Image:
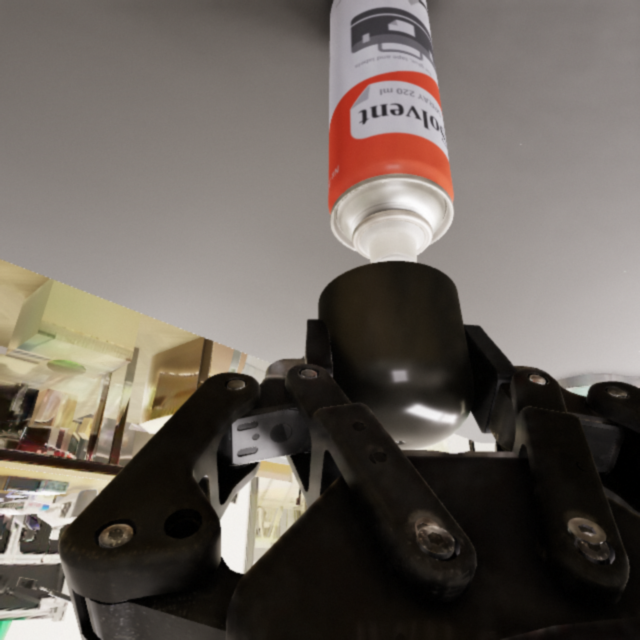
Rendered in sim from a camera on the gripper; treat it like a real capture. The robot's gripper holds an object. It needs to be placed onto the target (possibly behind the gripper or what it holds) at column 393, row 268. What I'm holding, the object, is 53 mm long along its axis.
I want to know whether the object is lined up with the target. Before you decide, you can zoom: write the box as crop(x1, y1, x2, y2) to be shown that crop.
crop(200, 230, 460, 490)
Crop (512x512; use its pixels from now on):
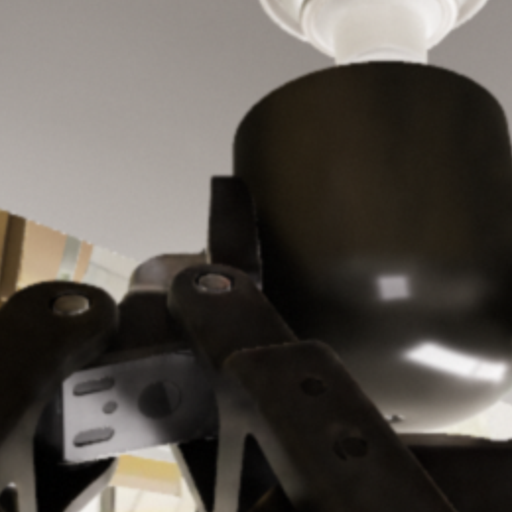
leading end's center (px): (368, 147)
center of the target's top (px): (381, 74)
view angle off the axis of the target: 58 deg
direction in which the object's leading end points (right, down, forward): [0.00, -0.84, 0.54]
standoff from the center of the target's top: 16.3 mm
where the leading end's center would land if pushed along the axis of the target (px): (364, 75)
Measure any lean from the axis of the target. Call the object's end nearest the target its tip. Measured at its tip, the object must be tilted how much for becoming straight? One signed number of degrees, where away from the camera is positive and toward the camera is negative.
-6°
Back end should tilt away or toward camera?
away
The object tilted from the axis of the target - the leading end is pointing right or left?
left
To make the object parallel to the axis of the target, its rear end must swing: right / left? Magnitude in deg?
left, 2 deg
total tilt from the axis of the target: 6 deg
